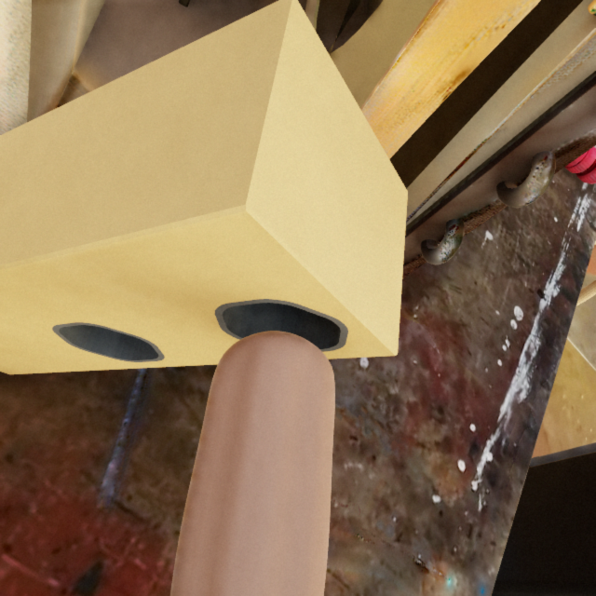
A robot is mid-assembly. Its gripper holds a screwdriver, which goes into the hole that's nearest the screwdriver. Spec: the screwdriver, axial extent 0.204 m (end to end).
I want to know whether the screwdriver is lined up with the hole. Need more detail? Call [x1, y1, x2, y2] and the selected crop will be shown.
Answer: [90, 226, 460, 596]
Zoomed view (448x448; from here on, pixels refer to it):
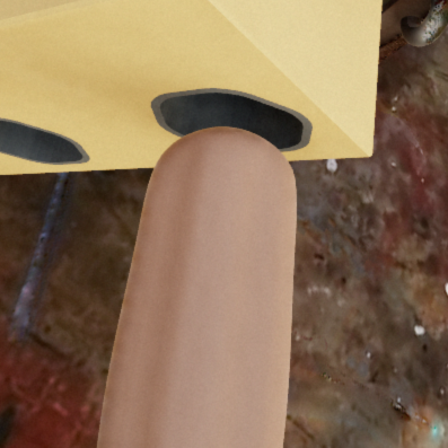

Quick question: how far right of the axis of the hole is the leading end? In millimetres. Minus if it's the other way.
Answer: 0

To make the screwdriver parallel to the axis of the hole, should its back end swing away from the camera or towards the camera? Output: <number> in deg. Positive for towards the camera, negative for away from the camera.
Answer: -11

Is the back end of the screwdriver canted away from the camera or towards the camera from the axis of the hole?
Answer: towards

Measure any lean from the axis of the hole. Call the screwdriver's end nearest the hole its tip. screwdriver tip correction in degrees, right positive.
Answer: 2

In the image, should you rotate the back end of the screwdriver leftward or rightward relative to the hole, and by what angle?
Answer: Leftward, 2°

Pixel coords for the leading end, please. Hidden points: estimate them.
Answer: (229, 148)

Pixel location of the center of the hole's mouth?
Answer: (231, 124)

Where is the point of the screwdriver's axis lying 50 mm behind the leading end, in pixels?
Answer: (199, 401)

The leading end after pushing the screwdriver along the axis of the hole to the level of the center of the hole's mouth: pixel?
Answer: (233, 124)
